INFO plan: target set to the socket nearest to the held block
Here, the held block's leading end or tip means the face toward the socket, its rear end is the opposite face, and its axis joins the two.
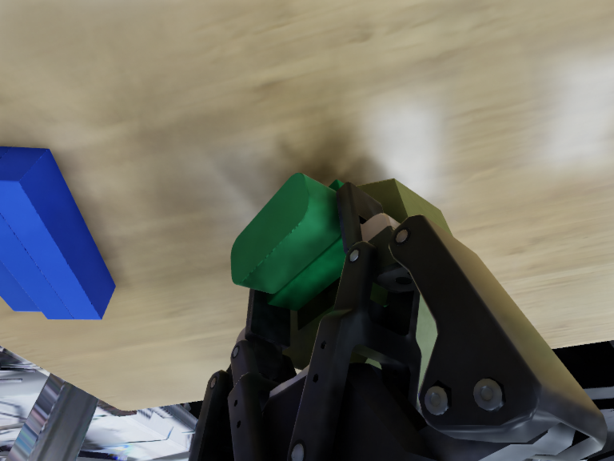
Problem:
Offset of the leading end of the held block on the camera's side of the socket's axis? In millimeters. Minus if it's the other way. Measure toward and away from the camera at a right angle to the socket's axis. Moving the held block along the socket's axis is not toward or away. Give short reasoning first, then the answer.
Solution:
Leading end at (328, 254), socket at (335, 273)
Gap along the axis ≈ 5.5 mm
Pushed straight in, it lands at (337, 258)
Its miss has a component of 4.5 px further from the camera
Scale that way ≈ 1.09 px/mm
Offset = 4.5 / 1.09 = 4.1 mm
Final answer: -4.1
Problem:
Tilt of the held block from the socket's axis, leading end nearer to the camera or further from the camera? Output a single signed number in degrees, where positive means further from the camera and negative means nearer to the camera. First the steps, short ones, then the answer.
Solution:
If it were straight, the held block would be seen about 59° from end-on
It's seen about 51° from end-on
Its rear end leans 59 - 51 = 8° nearer to the camera, so its leading end points further from the camera
Final answer: +8
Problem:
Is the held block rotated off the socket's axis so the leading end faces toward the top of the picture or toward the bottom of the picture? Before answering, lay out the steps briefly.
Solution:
Leading end at (328, 254)
30 mm back along its center line: (281, 236)
If it were straight, that would be at (279, 230)
The difference has a component of 4.9 px toward the bottom of the picture
At about 2.15 px/mm, that's 4.9 / 2.15 = 2.3 mm
Its rear end leans asin(2.3 / 30) = 4° that way, so its leading end points toward the top of the picture
Final answer: up
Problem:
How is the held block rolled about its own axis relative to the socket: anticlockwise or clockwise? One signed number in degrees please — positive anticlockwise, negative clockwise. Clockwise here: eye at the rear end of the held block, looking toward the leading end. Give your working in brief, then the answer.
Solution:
Across its leading end, its midline runs from (291, 286) to (373, 216)
Matched to the socket, that would run from (291, 285) to (374, 217)
So it's rolled about 2° anticlockwise
Final answer: +2
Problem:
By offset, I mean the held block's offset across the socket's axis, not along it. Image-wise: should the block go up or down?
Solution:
Down
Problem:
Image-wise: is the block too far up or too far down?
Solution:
Too far up
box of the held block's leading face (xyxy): [287, 193, 384, 312]
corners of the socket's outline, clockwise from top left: (296, 280), (374, 212), (388, 264), (297, 331)
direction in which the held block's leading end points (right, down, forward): [0.76, 0.31, 0.56]
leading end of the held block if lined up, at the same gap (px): (326, 269)
